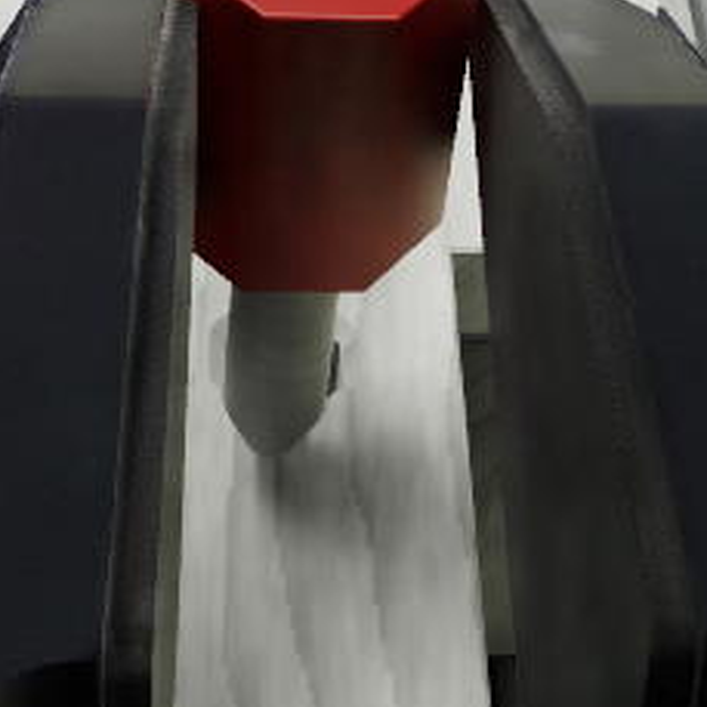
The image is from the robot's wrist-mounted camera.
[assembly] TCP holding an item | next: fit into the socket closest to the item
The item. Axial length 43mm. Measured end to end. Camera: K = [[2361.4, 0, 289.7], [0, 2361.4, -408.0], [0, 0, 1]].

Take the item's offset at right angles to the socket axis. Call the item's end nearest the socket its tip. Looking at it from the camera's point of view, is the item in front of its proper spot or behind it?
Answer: front

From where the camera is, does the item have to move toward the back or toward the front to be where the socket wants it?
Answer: back
